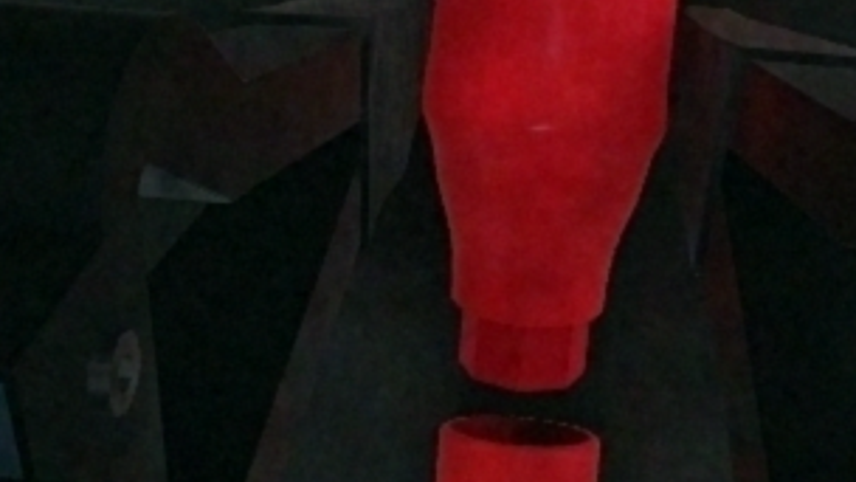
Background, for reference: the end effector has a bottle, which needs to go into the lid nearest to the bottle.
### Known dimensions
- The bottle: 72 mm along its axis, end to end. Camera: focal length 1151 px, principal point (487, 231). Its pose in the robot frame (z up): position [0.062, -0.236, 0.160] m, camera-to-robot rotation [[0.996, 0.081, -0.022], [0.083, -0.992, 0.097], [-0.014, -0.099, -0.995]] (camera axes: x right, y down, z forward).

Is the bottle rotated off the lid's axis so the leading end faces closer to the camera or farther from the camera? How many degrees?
farther, 15°

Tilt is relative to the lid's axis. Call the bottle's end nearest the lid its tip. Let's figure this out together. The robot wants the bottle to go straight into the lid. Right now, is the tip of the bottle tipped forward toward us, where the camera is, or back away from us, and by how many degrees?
Back away from us, 15 degrees.

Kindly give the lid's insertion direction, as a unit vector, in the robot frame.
[0.00, -0.99, -0.12]

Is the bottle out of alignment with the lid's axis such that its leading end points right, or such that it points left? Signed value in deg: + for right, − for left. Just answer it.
-1

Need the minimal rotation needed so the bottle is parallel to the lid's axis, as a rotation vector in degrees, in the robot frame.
[-15, 0, 0]

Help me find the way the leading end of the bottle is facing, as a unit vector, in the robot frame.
[-0.01, -0.92, -0.38]

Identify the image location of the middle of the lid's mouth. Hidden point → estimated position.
(520, 430)

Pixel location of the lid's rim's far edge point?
(521, 418)

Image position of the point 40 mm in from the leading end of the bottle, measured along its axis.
(550, 50)

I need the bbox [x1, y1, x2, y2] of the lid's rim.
[453, 417, 587, 446]

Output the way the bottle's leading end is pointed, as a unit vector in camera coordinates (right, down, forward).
[-0.08, 0.95, 0.29]

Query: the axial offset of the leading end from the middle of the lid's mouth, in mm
8 mm

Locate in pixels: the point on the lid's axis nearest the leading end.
(525, 366)

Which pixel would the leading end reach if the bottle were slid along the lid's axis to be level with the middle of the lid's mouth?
(515, 430)

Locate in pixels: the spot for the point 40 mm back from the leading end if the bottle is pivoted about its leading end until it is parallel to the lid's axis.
(547, 50)
